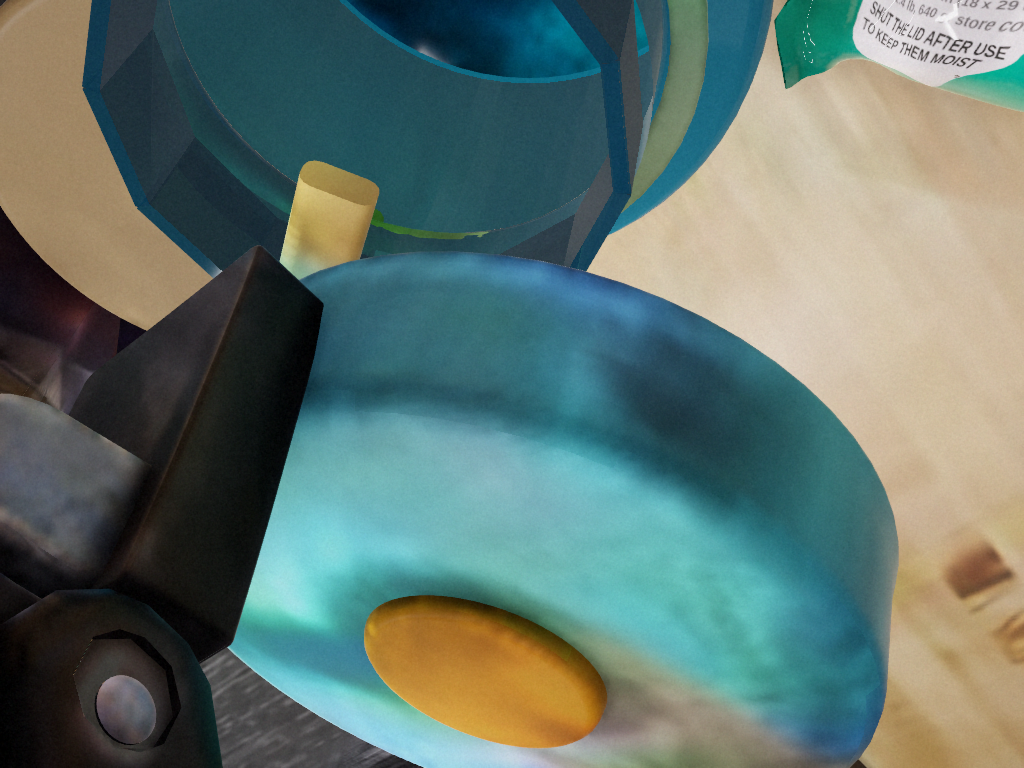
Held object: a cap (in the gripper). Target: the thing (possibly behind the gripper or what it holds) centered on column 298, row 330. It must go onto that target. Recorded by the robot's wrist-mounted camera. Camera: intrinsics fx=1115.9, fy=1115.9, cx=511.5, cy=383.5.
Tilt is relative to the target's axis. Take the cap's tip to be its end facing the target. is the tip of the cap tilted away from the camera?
no
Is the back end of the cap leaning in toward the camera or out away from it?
away
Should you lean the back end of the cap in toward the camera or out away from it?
toward
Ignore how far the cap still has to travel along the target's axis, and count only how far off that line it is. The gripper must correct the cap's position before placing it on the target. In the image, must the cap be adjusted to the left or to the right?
To the left
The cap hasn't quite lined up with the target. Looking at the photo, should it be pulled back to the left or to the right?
It should be pulled back to the left.
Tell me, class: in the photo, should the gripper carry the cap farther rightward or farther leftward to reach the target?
It should carry it farther leftward.
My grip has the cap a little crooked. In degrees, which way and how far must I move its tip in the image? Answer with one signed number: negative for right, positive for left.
5°
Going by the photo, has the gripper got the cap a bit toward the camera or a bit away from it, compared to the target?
A bit toward the camera, 14.3 mm.
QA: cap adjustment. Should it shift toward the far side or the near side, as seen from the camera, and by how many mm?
Far side, 14.3 mm
